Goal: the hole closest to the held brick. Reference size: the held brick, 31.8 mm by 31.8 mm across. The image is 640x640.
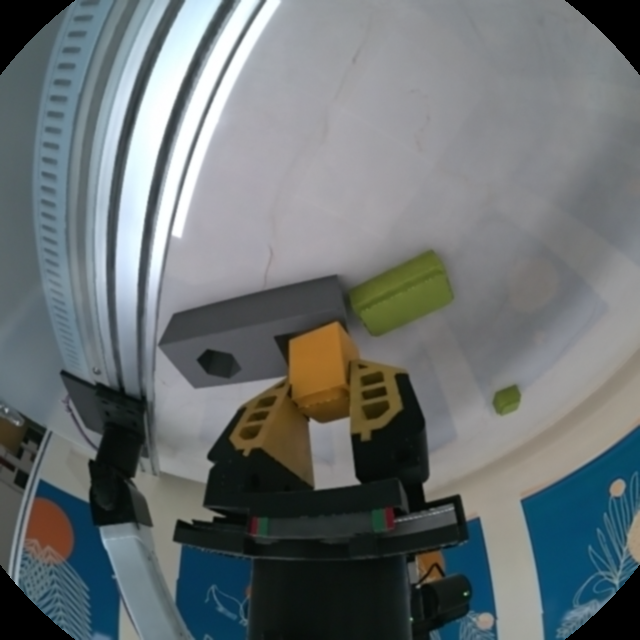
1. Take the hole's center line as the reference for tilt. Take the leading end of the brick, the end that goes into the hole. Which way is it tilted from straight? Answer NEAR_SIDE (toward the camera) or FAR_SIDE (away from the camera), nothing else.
NEAR_SIDE
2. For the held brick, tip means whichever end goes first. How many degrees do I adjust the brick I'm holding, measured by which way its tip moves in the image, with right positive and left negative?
1.7°
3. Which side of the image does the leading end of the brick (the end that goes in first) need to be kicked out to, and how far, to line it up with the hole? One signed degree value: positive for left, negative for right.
-1.7°
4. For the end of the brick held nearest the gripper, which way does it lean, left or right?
right
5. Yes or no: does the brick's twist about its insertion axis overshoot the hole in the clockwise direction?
No
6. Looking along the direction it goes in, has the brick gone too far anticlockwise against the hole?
Yes
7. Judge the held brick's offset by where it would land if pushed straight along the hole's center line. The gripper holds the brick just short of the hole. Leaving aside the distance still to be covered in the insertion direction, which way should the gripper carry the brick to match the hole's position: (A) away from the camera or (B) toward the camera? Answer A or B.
A
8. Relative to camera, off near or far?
Near
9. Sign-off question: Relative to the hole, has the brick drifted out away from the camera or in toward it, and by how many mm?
In toward the camera, 8 mm
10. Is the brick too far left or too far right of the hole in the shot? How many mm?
Right, 11 mm
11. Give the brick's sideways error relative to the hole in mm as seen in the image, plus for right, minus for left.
+11 mm
